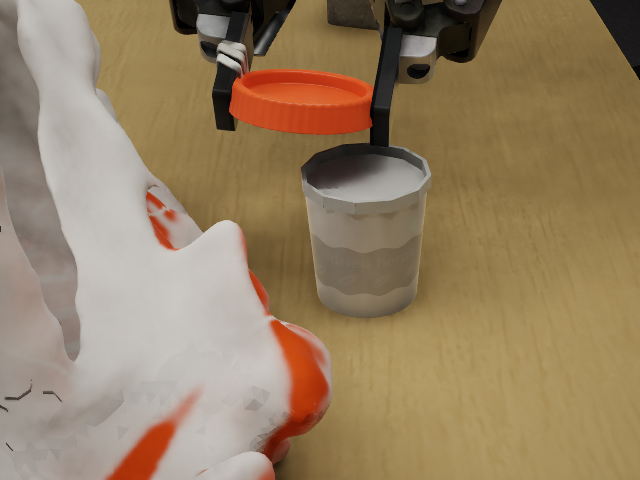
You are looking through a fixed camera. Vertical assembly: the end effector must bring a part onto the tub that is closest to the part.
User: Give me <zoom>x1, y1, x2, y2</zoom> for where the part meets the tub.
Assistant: <zoom>140, 0, 510, 370</zoom>
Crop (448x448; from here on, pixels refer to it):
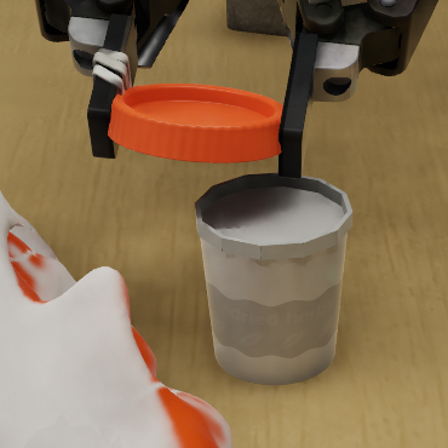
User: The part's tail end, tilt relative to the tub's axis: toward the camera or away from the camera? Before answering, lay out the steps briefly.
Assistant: If it were straight, the part would be seen about 65° from end-on
It's seen about 75° from end-on
Its tail end leans 75 - 65 = 10° away from the camera, so its leading end points toward the camera
Answer: away
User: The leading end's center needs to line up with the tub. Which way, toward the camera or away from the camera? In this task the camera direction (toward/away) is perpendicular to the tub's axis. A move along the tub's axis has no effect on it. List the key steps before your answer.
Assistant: Leading end at (197, 138), tub at (272, 207)
Gap along the axis ≈ 17.4 mm
Pushed straight on, it lands at (199, 192)
Its miss has a component of 16.9 px away from the camera
Scale that way ≈ 1.58 px/mm
Offset = 16.9 / 1.58 = 10.7 mm
Answer: toward
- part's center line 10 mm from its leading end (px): (199, 104)
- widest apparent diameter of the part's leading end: 180 px
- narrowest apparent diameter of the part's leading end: 46 px
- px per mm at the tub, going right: 3.5
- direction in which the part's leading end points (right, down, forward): [-0.08, 0.93, 0.35]
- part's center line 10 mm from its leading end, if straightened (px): (196, 106)
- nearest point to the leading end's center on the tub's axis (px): (272, 152)
